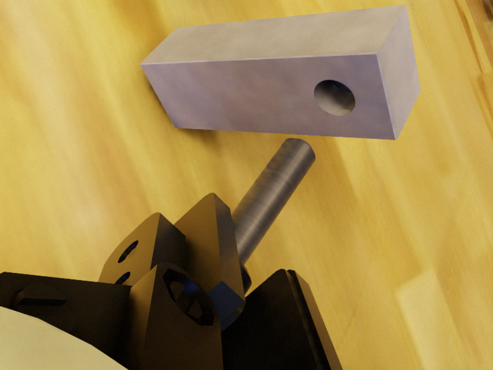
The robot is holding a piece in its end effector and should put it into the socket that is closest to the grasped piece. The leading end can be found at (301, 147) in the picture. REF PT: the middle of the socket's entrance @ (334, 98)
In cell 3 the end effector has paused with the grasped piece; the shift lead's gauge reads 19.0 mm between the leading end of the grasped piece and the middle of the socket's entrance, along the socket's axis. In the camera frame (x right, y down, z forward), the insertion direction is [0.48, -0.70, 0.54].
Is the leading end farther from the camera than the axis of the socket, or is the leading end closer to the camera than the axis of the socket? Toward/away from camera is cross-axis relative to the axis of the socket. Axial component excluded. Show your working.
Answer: Leading end at (301, 147), socket at (334, 98)
Gap along the axis ≈ 19.0 mm
Pushed straight in, it lands at (328, 105)
Its miss has a component of 9.0 px farther from the camera
Scale that way ≈ 2.49 px/mm
Offset = 9.0 / 2.49 = 3.6 mm
Answer: farther
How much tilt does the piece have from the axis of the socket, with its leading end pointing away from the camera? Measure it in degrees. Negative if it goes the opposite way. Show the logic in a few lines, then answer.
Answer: If it were straight, the piece would be seen about 51° from end-on
It's seen about 55° from end-on
Its back end leans 55 - 51 = 4° farther from the camera, so its leading end points closer to the camera
Answer: -4
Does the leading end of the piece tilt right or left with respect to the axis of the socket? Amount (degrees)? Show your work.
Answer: Leading end at (301, 147)
30 mm back along its center line: (244, 229)
If it were straight, that would be at (250, 228)
The difference has a component of 5.1 px left
At about 4.07 px/mm, that's 5.1 / 4.07 = 1.3 mm
Its back end leans asin(1.3 / 30) = 2° that way, so its leading end points right
Answer: 2° right
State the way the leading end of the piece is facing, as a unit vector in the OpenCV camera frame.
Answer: [0.53, -0.71, 0.46]
